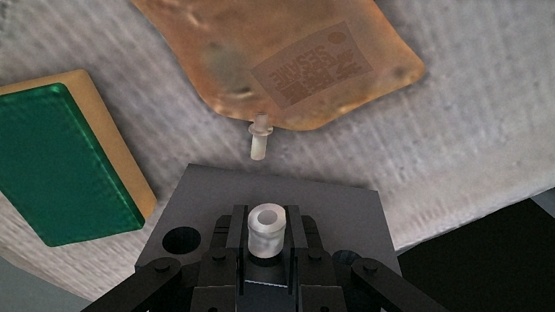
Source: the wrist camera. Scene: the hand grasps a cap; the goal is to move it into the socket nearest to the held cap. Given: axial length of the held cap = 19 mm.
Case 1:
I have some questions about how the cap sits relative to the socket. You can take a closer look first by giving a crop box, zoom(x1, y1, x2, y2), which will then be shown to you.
zoom(210, 190, 320, 300)
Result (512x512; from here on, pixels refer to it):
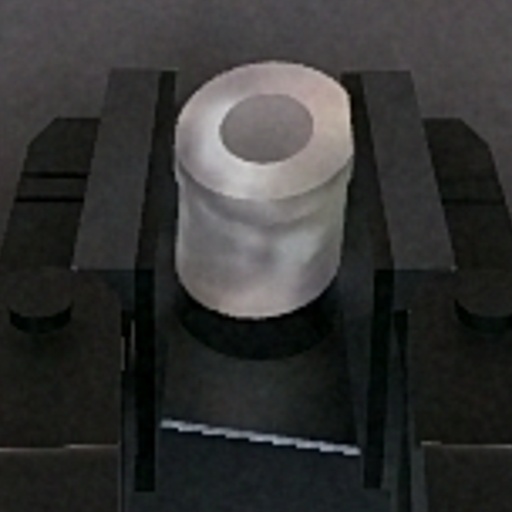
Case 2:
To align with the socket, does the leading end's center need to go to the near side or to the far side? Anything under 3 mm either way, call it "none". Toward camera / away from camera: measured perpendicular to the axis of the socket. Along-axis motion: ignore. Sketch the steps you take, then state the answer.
Leading end at (254, 261), socket at (256, 289)
Gap along the axis ≈ 8.1 mm
Pushed straight in, it lands at (246, 316)
Its miss has a component of 28.3 px to the near side
Scale that way ≈ 7.37 px/mm
Offset = 28.3 / 7.37 = 3.8 mm
=> far side
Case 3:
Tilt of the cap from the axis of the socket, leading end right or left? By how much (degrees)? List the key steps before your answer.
Leading end at (254, 261)
10 mm back along its center line: (260, 190)
If it were straight, that would be at (265, 188)
The difference has a component of 5.2 px left
At about 10.28 px/mm, that's 5.2 / 10.28 = 0.5 mm
Its back end leans asin(0.5 / 10) = 3° that way, so its leading end points right
=> right, 3 degrees
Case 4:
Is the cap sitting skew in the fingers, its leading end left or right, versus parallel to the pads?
left
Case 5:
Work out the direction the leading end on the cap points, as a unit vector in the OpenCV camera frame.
[-0.07, 0.83, 0.55]
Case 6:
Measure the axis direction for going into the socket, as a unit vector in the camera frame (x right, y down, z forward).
[-0.13, 0.84, 0.52]
